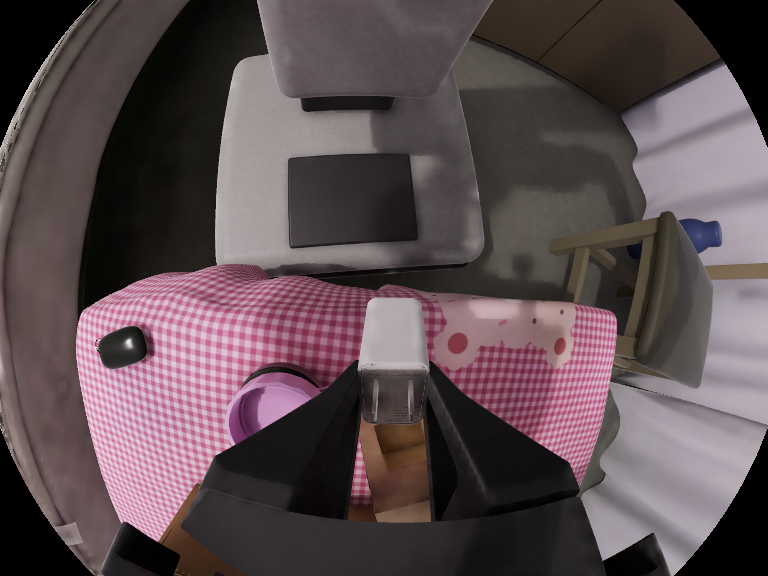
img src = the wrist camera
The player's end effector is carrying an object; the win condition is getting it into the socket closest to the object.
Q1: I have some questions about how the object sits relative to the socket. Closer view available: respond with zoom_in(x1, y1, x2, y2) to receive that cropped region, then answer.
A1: zoom_in(260, 270, 520, 530)
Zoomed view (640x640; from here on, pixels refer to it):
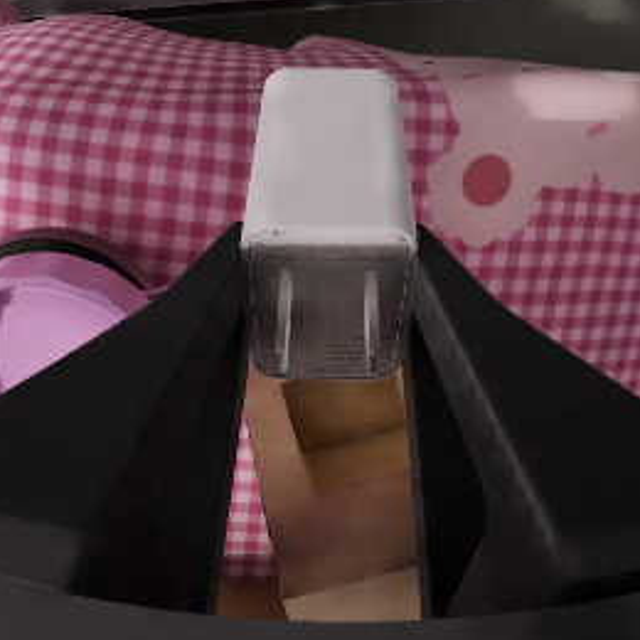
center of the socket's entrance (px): (358, 414)
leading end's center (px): (327, 291)
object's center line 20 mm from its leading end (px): (328, 222)
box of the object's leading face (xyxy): [261, 216, 388, 381]
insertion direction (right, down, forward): [0.18, 0.98, 0.03]
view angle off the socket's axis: 57°
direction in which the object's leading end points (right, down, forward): [0.00, 0.87, 0.50]
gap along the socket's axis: 0.0305 m
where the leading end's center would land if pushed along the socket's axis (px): (351, 414)
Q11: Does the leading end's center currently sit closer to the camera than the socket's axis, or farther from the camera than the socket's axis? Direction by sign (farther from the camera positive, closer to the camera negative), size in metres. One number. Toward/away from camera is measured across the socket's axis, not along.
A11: 0.0007
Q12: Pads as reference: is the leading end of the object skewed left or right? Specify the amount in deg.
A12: 0°
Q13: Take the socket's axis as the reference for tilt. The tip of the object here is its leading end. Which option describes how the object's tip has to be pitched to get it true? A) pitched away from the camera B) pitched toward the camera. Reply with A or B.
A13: B
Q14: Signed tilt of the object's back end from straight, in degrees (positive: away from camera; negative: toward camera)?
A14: -29°
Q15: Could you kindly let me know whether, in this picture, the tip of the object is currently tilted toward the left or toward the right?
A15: The tip is tilted toward the left.
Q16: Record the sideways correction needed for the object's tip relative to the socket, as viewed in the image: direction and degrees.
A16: Right, 8°
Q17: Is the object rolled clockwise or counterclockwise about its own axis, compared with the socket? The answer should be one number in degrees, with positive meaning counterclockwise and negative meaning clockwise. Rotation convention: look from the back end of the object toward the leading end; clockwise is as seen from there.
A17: -15
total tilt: 30°
